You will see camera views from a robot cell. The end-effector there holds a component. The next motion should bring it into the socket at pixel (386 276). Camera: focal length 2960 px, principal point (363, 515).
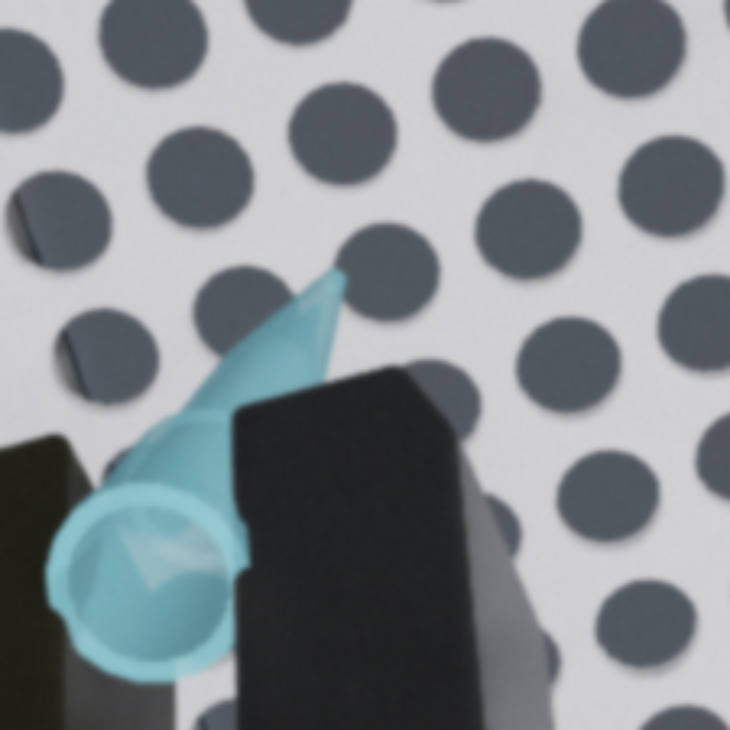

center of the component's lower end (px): (334, 280)
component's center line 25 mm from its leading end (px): (282, 362)
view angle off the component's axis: 13 degrees
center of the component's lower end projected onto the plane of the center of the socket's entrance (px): (334, 238)
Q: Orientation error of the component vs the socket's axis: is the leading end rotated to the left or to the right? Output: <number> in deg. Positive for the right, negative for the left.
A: 7
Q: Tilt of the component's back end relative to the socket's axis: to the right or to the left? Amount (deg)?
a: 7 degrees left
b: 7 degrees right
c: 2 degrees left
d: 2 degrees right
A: a
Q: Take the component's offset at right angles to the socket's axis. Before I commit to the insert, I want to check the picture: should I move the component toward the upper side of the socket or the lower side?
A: Move it toward the lower side in the picture.
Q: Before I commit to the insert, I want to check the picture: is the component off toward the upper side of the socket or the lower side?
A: It's off toward the upper side in the picture.
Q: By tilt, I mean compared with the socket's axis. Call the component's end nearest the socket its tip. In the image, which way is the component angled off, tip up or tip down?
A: Tip down
